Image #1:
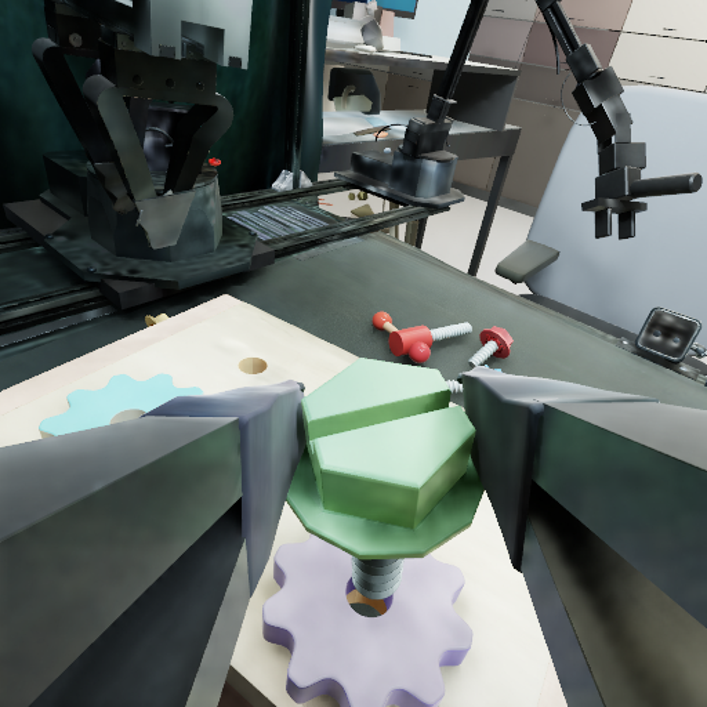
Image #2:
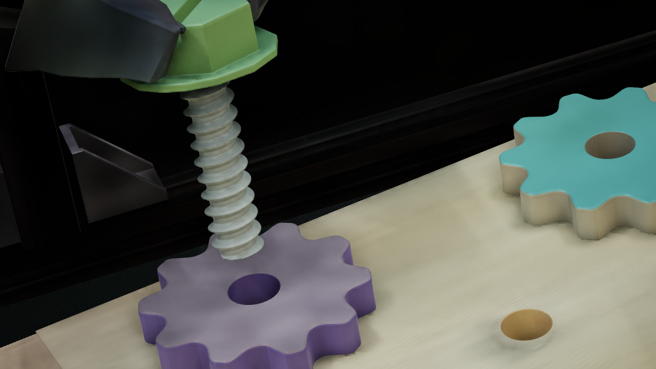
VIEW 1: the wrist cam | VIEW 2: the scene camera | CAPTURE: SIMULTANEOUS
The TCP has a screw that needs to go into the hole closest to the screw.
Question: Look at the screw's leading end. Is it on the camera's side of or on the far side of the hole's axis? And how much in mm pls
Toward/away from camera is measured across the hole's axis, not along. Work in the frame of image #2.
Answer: 1.3 mm to the far side

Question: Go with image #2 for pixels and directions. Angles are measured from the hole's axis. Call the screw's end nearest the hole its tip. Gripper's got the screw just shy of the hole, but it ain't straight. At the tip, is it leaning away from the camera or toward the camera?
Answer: Toward

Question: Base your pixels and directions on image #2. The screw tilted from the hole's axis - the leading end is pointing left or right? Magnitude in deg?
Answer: 0°

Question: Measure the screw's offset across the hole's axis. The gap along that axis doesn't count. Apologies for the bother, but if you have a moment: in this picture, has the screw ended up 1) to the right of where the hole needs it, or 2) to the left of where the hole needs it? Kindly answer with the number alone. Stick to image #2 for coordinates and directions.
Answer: 2
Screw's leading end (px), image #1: (374, 576)
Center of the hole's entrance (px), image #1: (369, 592)
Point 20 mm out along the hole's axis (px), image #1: (382, 546)
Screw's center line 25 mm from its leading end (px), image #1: (377, 522)
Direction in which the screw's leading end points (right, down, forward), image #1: [0.01, 0.75, 0.66]
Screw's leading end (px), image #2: (241, 250)
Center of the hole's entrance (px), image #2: (253, 288)
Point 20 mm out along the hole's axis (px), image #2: (239, 215)
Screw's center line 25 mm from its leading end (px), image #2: (220, 148)
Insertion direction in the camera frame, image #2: [0.14, 0.83, 0.54]
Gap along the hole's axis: 10.0 mm
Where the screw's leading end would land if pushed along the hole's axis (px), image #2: (248, 286)
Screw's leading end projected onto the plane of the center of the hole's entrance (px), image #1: (368, 598)

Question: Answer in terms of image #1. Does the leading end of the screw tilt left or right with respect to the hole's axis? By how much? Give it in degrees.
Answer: 6° right

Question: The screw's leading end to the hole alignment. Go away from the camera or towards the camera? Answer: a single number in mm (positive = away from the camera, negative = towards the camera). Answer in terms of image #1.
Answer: 1.6
